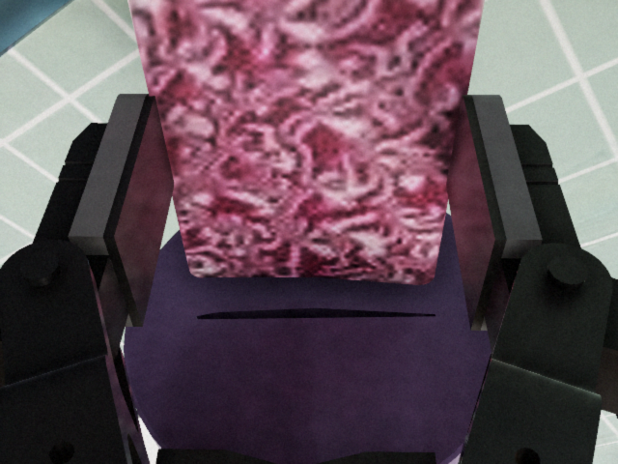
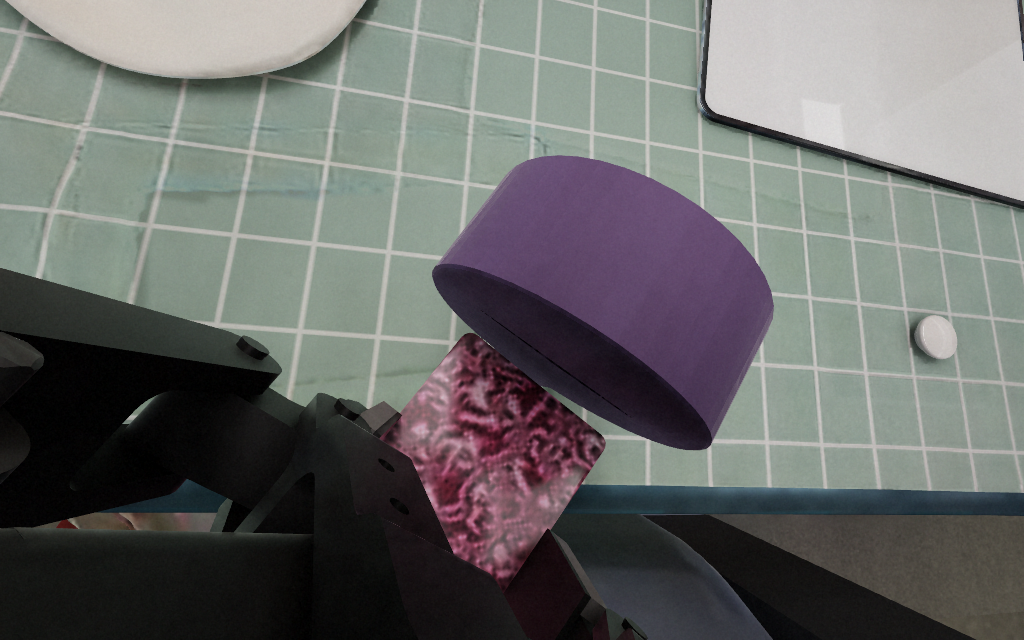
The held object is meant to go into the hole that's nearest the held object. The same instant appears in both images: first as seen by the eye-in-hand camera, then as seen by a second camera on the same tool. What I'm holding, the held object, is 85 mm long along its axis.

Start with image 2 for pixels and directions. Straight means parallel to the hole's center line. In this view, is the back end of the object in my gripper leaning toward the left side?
Yes
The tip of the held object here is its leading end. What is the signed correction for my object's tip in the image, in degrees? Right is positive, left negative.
-4°
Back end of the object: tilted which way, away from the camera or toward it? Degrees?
Away from the camera, 3°
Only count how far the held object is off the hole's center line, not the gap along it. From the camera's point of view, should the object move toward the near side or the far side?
Toward the near side.
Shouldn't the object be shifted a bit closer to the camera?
Yes
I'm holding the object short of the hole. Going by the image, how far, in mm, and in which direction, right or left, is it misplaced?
1 mm, left
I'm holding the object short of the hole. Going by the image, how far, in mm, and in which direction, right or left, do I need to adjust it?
1 mm, right
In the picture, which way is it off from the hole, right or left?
left
